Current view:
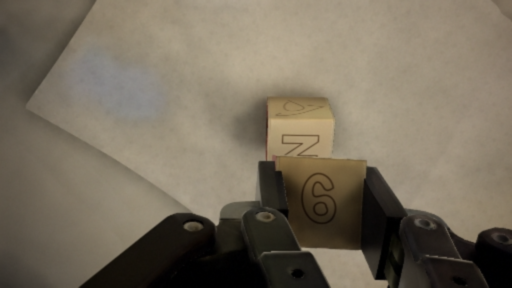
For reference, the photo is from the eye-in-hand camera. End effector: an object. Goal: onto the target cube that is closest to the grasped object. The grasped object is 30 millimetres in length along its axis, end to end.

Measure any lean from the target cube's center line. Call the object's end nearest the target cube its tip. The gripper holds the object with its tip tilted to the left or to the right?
The tip is tilted to the left.

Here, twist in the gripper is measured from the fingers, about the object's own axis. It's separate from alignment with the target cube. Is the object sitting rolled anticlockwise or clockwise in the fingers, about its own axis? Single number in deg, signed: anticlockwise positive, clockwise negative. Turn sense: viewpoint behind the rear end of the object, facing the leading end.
0.0

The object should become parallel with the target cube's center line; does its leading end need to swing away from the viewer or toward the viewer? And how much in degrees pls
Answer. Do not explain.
25.4° toward

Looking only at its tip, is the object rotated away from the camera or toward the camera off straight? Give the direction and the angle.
Away from the camera, 25.4°

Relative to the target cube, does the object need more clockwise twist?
No.

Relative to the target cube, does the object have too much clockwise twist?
Yes.

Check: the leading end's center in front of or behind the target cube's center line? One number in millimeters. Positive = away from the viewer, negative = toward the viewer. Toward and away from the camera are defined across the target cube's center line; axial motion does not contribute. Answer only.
2.4

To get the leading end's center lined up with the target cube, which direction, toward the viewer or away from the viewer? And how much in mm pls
2.4 mm toward
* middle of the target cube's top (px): [299, 149]
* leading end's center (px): [308, 194]
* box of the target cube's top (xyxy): [266, 118, 335, 179]
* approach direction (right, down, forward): [0.01, -0.43, 0.90]
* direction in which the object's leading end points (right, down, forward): [-0.01, 0.01, 1.00]
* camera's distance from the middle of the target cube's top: 21.8 cm
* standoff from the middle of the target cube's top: 35.2 mm
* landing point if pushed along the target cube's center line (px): [301, 154]
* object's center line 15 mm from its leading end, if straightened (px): [312, 216]
